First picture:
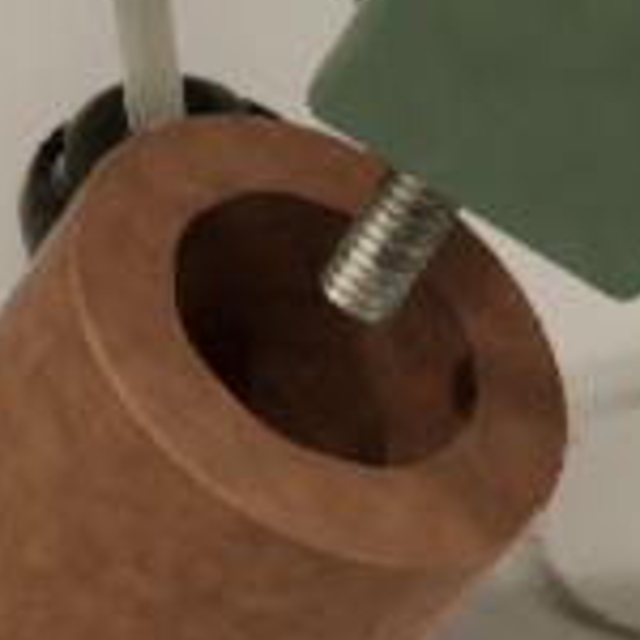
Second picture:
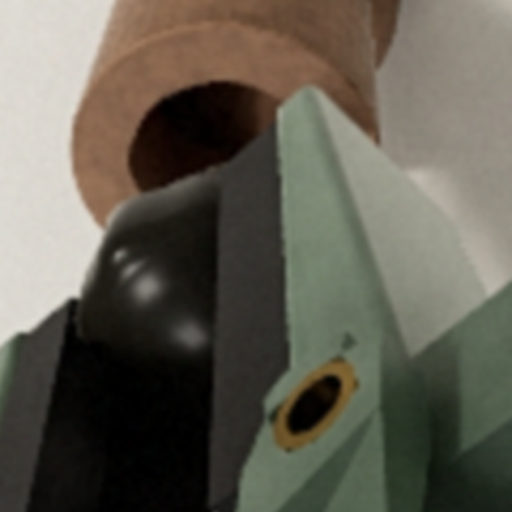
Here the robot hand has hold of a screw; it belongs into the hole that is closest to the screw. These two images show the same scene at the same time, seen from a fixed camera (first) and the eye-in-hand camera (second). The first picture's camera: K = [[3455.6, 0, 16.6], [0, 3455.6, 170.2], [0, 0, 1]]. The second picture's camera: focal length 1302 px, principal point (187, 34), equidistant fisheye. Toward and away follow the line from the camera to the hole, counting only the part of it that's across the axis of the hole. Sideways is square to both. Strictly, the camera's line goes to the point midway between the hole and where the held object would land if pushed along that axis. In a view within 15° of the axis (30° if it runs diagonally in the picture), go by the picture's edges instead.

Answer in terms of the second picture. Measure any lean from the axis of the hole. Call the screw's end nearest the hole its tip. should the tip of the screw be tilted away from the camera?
no
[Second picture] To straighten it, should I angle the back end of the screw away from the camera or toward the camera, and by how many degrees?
Away from the camera, 7 degrees
